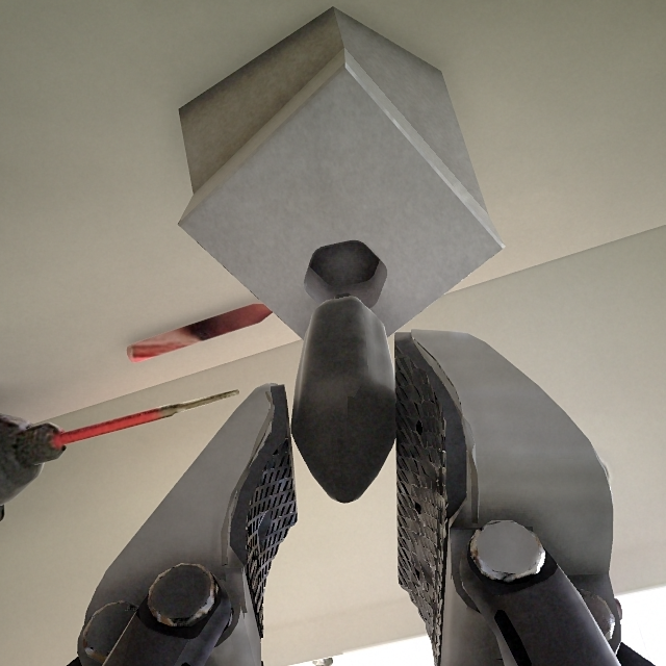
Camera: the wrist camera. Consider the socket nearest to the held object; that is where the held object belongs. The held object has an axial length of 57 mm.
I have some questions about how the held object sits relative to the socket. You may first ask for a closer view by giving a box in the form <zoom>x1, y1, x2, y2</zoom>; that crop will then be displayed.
<zoom>90, 140, 460, 510</zoom>
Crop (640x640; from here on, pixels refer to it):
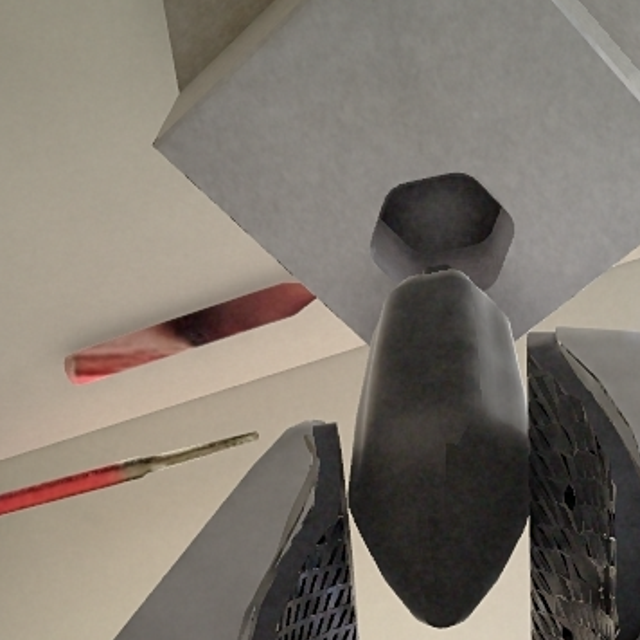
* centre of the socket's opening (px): [441, 239]
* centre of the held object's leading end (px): [440, 282]
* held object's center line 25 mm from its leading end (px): [441, 401]
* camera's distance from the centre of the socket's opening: 16.5 cm
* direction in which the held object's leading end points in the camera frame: [0.01, -0.57, 0.83]
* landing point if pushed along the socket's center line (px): [439, 260]

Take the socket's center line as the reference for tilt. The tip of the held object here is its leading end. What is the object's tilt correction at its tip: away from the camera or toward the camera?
The tip needs 5° away from the camera.

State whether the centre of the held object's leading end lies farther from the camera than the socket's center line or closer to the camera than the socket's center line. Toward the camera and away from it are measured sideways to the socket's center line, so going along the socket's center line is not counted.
farther

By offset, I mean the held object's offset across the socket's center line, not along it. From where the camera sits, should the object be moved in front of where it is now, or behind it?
in front

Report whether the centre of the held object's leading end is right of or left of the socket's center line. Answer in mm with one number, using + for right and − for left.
0
